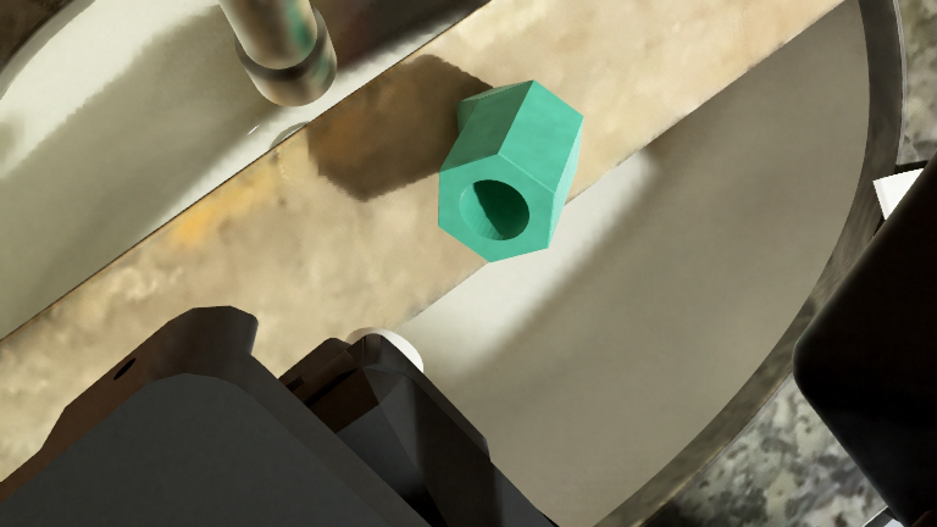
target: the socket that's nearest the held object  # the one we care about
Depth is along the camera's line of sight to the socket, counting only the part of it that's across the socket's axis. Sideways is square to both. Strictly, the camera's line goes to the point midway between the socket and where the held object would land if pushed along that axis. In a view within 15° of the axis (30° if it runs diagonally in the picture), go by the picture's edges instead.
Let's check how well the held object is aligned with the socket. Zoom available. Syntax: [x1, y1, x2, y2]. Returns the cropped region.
[200, 30, 660, 490]
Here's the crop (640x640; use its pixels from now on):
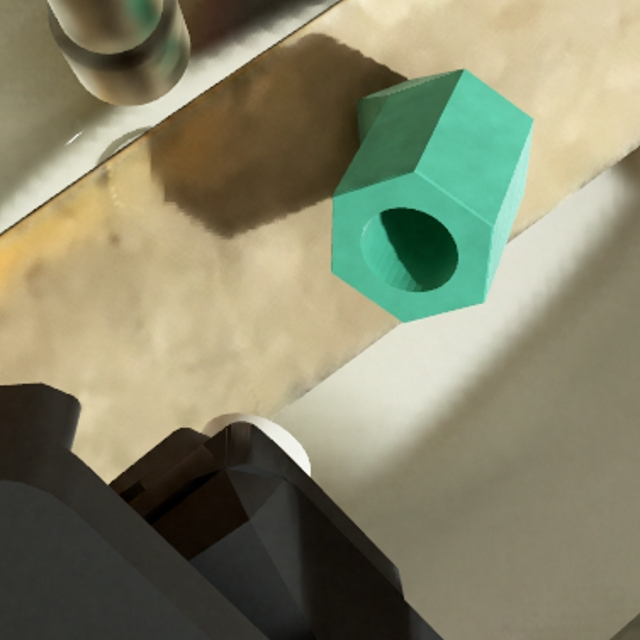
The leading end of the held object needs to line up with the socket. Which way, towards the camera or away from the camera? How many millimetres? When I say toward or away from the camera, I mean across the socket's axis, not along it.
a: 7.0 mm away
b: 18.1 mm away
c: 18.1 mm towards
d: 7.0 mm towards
a
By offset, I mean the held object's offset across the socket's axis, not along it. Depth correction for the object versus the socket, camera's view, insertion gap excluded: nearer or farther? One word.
farther
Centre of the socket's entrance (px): [409, 250]
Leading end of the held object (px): [254, 458]
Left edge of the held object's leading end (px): [200, 432]
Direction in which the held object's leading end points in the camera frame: [0.28, -0.60, 0.75]
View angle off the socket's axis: 37°
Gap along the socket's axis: 69.1 mm
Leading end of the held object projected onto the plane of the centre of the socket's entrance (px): [383, 204]
